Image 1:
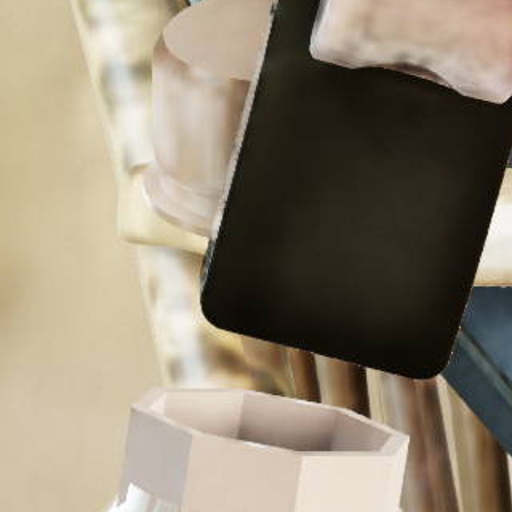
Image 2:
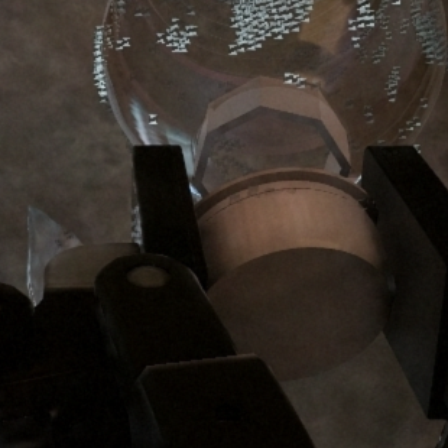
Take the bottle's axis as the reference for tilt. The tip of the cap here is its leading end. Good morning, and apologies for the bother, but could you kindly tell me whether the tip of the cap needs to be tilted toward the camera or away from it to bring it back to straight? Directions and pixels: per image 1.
Toward
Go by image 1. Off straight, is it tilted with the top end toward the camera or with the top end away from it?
Top toward
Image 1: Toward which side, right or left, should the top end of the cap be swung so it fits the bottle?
right
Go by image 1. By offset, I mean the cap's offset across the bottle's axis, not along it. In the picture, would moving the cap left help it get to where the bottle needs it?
Yes
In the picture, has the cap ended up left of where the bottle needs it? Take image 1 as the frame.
No
